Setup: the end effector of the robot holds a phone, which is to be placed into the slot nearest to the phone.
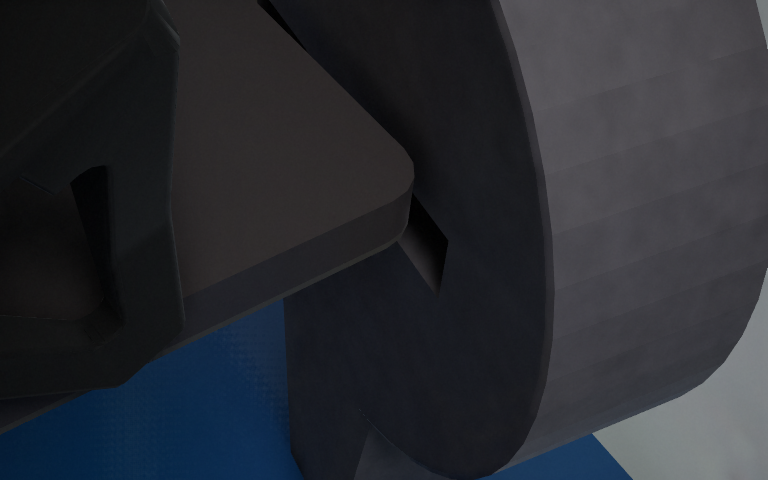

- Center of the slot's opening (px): (341, 130)
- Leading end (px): (306, 77)
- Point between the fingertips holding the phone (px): (22, 196)
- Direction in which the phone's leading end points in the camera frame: [0.80, -0.38, 0.45]
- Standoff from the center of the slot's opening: 7.8 mm
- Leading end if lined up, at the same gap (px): (304, 140)
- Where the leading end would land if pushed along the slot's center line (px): (344, 67)
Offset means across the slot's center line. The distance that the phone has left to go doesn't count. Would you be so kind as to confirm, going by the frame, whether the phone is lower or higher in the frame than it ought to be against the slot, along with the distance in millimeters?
Higher, 11.3 mm
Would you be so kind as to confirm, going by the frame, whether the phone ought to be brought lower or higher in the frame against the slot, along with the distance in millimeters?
Lower, 11.3 mm
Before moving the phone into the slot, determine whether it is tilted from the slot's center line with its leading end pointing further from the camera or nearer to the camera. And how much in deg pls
6° further
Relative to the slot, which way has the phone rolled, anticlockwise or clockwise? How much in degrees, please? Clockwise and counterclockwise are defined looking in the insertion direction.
1° clockwise
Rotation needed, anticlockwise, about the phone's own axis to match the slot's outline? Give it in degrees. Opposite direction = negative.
1
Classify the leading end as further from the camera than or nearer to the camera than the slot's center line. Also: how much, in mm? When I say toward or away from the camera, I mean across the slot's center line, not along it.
9.8 mm nearer
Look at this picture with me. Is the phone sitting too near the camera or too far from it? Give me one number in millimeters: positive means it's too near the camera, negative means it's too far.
+9.8 mm
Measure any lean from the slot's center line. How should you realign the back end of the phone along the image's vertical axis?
Tilt it up
